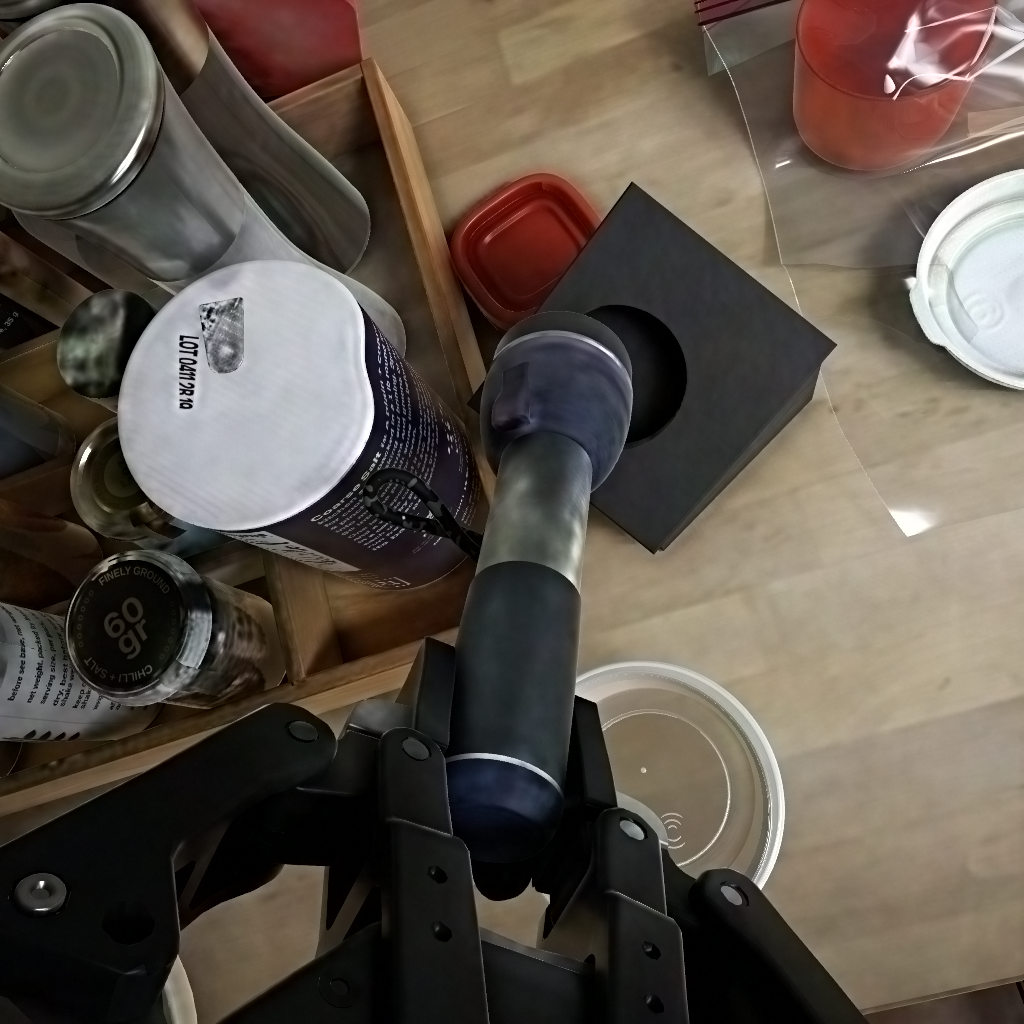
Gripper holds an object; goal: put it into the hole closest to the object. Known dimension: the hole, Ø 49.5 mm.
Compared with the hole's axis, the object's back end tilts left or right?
right
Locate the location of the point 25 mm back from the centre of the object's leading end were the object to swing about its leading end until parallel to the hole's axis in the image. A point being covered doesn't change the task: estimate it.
[548, 379]
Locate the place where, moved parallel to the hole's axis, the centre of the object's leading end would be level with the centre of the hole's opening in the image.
[579, 362]
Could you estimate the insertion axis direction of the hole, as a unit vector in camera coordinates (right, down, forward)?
[0.20, -0.22, 0.95]
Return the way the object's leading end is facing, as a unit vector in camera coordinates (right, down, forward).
[0.14, -0.67, 0.73]
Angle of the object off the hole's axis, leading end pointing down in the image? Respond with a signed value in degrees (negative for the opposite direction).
-29
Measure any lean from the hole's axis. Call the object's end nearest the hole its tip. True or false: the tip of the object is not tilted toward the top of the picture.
False
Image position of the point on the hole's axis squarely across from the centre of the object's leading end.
[600, 390]
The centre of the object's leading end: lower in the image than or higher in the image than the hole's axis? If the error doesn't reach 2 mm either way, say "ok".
higher
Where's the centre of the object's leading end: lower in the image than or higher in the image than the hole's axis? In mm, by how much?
5.3 mm higher
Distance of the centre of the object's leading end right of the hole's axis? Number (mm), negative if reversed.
-11.9
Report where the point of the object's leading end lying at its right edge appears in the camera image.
[633, 371]
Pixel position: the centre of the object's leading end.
[562, 372]
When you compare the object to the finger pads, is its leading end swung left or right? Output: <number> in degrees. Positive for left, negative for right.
1
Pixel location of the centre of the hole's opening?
[613, 378]
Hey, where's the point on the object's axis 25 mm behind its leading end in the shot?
[553, 420]
